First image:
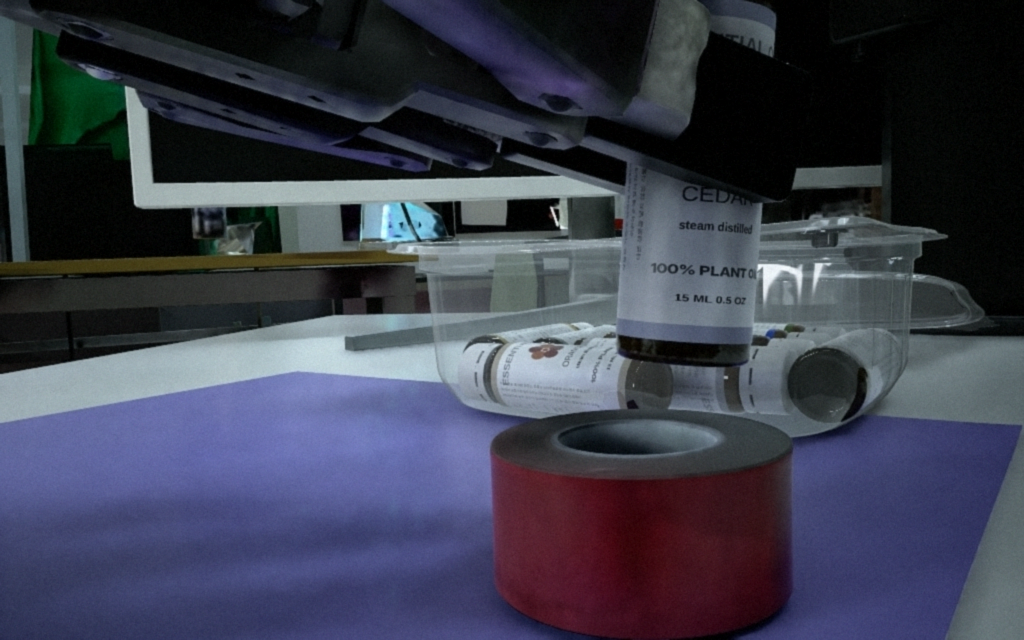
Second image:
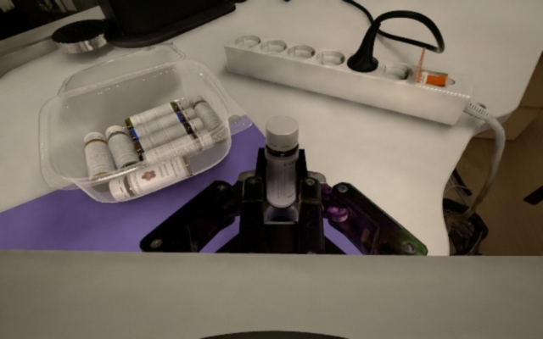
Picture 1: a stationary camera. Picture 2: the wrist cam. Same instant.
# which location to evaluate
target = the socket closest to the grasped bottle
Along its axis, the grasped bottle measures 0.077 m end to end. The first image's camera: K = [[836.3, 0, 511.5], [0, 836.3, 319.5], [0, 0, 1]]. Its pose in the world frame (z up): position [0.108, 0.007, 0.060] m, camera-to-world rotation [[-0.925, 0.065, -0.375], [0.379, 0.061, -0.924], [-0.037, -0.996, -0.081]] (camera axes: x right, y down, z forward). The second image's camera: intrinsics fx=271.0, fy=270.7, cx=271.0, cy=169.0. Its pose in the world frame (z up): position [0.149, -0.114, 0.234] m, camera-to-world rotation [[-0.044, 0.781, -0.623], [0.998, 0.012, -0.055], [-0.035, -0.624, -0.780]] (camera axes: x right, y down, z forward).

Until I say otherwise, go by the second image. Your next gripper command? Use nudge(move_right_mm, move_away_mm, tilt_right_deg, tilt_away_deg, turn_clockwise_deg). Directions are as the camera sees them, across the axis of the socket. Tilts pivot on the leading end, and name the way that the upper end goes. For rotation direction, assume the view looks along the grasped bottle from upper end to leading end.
nudge(-0.2, -9.5, -1, -6, 0)

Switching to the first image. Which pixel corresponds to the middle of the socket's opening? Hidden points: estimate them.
(636, 437)

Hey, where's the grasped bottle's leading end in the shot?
(681, 360)

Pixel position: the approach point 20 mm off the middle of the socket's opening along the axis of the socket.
(633, 322)

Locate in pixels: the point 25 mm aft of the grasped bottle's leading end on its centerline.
(691, 218)

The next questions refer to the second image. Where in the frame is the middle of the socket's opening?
(281, 216)

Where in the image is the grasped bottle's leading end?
(281, 199)

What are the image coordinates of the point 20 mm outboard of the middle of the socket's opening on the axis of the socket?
(281, 204)

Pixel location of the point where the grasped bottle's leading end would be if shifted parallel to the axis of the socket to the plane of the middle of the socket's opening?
(281, 206)

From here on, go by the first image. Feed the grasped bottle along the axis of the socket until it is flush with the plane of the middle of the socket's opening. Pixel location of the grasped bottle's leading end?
(682, 430)

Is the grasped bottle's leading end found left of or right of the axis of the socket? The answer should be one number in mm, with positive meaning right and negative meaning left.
8.0

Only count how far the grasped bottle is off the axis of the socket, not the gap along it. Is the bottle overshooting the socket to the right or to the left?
right
